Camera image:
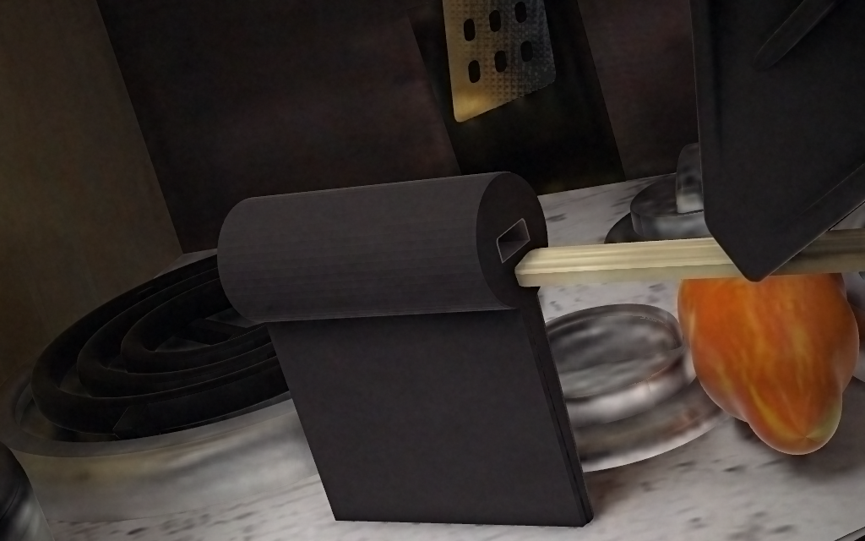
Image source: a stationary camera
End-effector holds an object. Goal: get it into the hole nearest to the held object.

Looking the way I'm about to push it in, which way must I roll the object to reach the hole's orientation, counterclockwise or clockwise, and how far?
Clockwise, 8°.
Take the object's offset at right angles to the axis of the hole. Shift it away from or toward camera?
Toward
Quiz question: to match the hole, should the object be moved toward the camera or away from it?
Toward it
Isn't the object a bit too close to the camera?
No
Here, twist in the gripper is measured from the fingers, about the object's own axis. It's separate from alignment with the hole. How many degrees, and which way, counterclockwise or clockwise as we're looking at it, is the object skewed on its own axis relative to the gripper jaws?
8 degrees counterclockwise
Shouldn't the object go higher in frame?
Yes
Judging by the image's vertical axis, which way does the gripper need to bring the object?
Up
